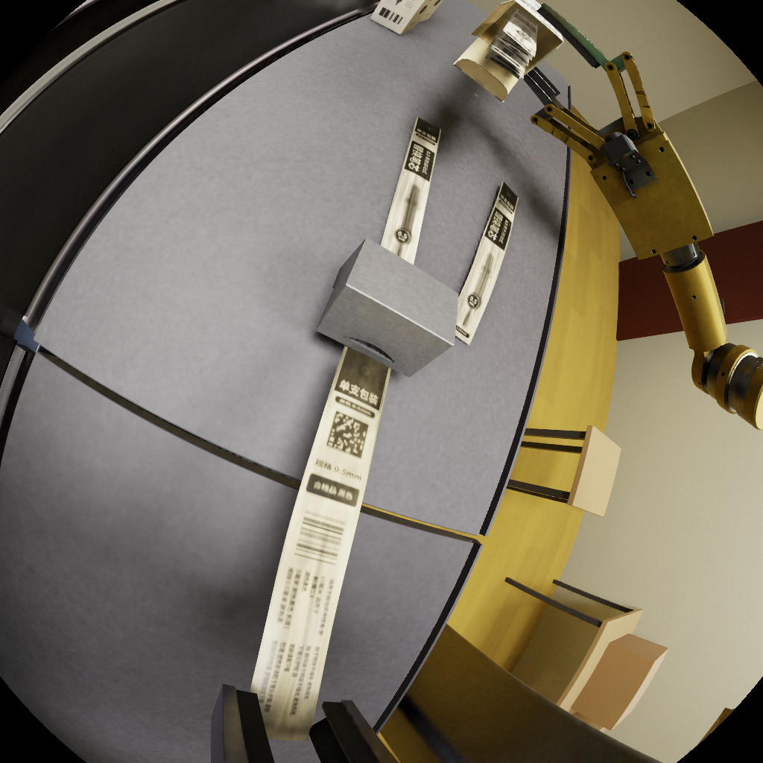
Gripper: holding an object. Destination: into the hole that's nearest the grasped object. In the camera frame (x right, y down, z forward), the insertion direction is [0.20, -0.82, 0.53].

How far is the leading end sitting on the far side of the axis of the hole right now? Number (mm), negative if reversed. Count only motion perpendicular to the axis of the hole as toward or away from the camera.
-6
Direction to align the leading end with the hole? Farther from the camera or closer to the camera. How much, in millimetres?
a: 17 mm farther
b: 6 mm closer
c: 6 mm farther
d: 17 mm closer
c
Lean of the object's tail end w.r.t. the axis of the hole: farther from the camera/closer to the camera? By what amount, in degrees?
closer, 1°
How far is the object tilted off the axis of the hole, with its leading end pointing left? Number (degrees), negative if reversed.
1
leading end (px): [368, 357]
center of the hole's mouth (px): [371, 347]
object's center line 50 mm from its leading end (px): [344, 451]
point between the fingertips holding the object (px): [284, 715]
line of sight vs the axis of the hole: 53°
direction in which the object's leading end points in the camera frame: [0.19, -0.81, 0.55]
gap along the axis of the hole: 11 mm
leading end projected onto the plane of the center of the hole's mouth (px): [373, 340]
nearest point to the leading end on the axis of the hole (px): [366, 363]
